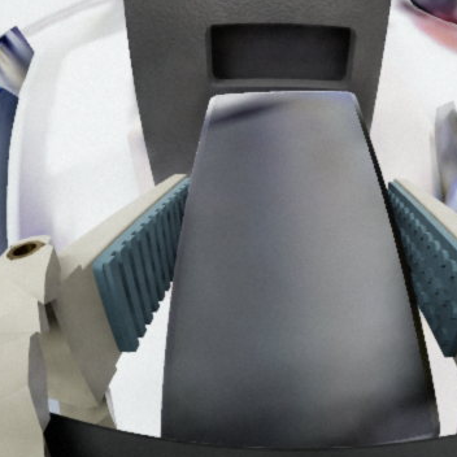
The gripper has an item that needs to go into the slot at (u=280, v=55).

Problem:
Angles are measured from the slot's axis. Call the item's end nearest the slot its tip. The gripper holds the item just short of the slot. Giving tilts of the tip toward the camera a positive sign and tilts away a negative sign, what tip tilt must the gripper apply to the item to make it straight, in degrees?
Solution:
-12°
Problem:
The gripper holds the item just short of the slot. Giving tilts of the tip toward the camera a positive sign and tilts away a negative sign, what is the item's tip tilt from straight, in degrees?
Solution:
+12°
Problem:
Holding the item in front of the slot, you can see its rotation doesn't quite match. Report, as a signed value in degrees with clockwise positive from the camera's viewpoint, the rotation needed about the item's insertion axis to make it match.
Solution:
+2 degrees
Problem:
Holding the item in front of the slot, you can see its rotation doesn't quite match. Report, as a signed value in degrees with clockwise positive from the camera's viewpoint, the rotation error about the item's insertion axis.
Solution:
-2 degrees
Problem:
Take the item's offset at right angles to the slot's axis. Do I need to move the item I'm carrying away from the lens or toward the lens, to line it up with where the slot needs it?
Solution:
I need to move it toward the lens.
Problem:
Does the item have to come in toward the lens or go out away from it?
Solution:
in
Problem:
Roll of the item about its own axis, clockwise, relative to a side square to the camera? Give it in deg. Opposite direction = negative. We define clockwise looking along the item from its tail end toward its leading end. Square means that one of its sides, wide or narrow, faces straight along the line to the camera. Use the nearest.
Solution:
2
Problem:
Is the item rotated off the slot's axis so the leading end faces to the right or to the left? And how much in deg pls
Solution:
0°
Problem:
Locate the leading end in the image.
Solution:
[283, 115]
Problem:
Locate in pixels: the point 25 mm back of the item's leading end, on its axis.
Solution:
[285, 156]
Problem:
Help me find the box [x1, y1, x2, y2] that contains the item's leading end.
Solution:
[211, 90, 353, 141]
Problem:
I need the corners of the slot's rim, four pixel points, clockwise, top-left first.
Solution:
[204, 25], [357, 28], [349, 90], [208, 87]
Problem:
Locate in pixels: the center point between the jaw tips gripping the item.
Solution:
[290, 203]
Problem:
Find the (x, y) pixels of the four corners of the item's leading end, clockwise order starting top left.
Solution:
[211, 93], [353, 90], [346, 137], [220, 141]
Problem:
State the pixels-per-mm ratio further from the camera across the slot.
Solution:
2.5
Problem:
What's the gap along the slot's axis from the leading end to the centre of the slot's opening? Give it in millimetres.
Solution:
Hard to tell from nearly end-on: roughly 0 to 11 mm. A side view would help.
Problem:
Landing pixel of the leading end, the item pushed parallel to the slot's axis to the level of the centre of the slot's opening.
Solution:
[282, 111]
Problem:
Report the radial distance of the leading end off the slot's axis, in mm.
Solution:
23.2 mm
